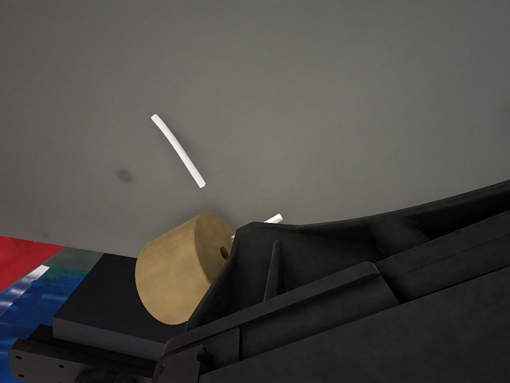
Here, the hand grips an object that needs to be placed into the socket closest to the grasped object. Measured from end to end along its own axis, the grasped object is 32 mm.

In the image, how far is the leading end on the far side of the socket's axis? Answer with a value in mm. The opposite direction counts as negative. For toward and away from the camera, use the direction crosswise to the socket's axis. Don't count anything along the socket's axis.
1.7

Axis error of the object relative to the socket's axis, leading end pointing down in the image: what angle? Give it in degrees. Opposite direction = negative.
-1

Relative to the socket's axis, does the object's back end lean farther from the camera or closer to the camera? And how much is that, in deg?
3° farther

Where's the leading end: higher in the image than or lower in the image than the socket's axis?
Higher

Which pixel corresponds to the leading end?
(232, 239)

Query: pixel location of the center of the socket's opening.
(224, 253)

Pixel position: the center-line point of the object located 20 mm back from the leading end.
(262, 225)

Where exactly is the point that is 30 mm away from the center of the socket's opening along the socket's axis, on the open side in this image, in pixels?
(269, 232)

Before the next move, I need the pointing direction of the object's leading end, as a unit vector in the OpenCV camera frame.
[-0.87, 0.44, 0.23]

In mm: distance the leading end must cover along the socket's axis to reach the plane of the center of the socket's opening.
7.5 mm

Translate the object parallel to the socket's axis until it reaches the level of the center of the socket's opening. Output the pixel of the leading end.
(222, 244)
